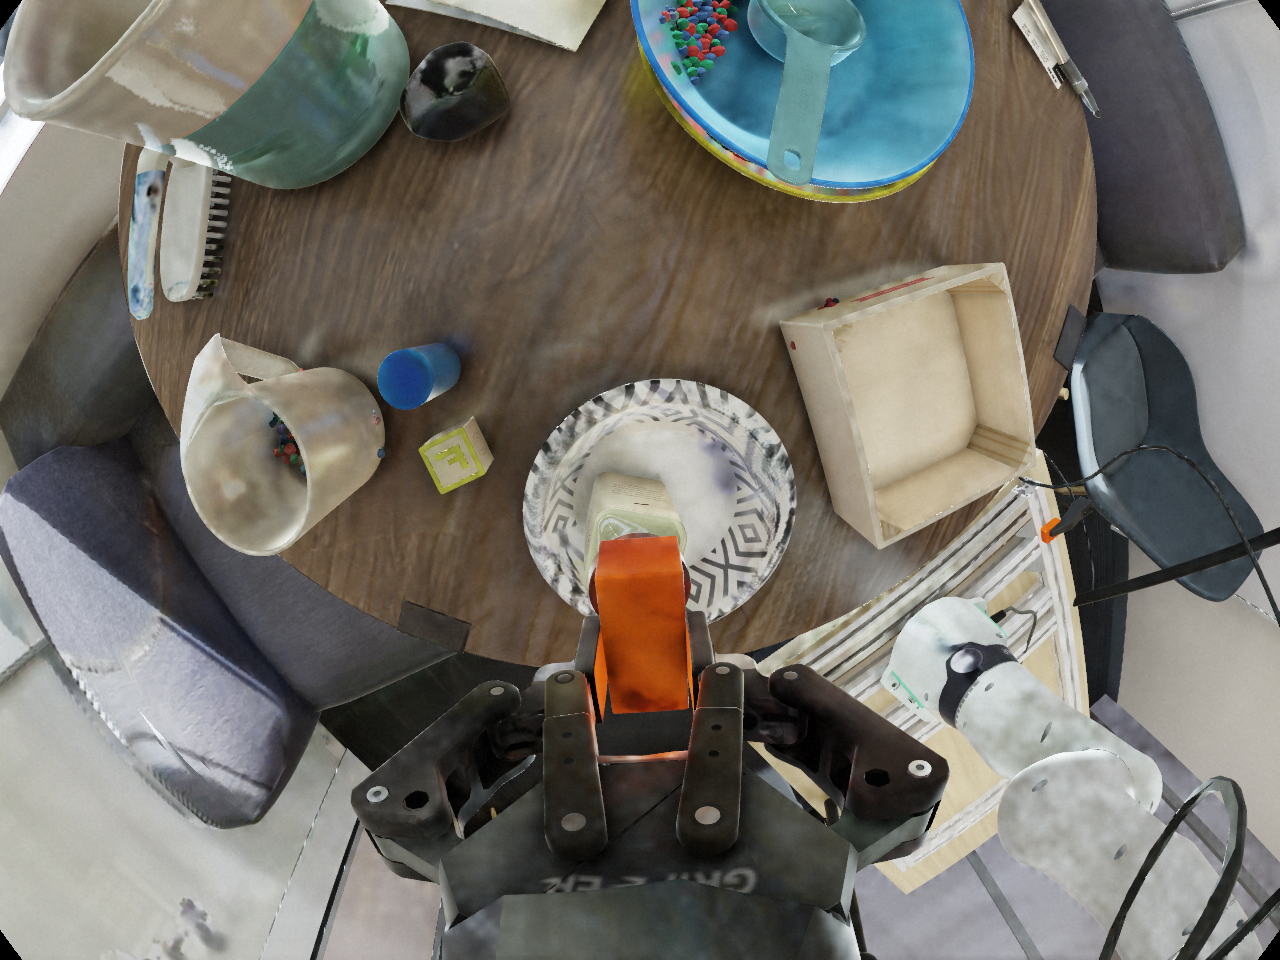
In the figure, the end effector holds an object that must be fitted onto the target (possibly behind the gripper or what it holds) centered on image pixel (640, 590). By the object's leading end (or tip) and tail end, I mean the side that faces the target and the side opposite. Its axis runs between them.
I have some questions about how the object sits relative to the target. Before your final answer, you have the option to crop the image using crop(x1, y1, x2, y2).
crop(520, 460, 770, 710)
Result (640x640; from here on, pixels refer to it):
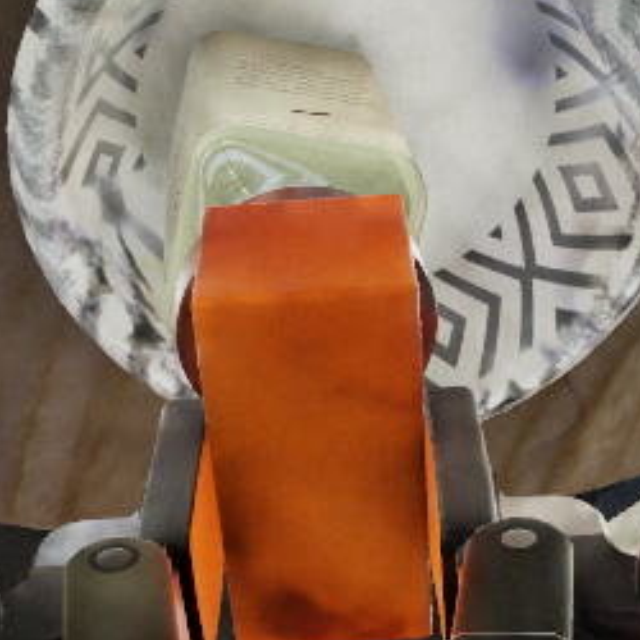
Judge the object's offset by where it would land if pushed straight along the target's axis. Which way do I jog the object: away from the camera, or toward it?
away
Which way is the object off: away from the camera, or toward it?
toward
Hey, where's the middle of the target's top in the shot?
[308, 334]
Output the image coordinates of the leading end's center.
[317, 374]
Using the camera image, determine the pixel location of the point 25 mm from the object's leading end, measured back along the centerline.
[320, 469]
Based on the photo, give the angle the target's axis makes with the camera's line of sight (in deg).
29.3°
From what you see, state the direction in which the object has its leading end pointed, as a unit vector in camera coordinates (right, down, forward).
[-0.01, -0.31, 0.95]
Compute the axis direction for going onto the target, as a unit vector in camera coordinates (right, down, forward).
[-0.10, -0.29, 0.95]
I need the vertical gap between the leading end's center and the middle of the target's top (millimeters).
18.4 mm
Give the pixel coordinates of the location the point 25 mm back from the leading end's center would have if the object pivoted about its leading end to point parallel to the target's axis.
[336, 466]
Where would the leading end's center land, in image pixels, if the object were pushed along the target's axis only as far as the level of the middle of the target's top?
[305, 317]
